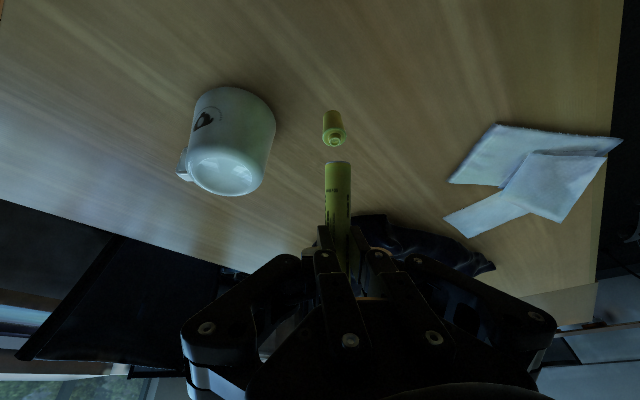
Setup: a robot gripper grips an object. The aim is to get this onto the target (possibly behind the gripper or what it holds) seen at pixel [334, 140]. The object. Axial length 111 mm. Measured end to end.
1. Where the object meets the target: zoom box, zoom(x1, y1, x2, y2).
zoom(280, 130, 380, 230)
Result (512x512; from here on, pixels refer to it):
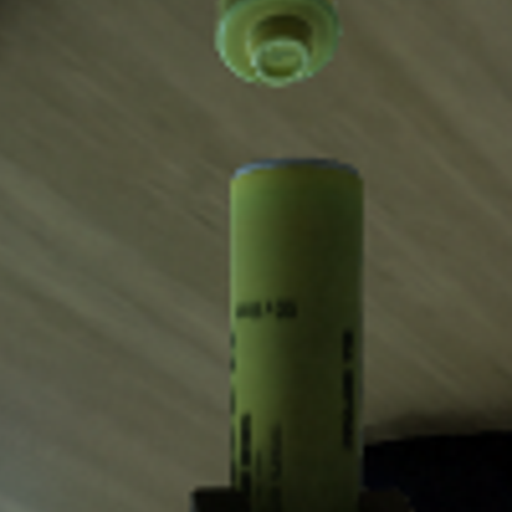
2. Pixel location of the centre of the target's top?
[281, 53]
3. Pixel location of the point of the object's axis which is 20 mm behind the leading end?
[295, 317]
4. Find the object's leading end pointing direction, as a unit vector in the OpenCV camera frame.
[0.01, -0.99, 0.13]
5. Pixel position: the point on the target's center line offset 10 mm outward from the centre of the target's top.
[287, 99]
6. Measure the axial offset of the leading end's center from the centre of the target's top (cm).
2.45
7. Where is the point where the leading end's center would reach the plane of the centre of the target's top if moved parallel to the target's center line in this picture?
[281, 55]
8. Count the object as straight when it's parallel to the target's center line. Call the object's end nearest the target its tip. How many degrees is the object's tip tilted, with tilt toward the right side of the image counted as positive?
7°
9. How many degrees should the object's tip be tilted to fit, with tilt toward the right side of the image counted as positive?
-7°
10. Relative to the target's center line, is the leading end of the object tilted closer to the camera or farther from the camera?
closer
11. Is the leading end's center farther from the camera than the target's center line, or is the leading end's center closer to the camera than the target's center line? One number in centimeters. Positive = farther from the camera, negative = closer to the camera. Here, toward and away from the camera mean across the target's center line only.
0.04
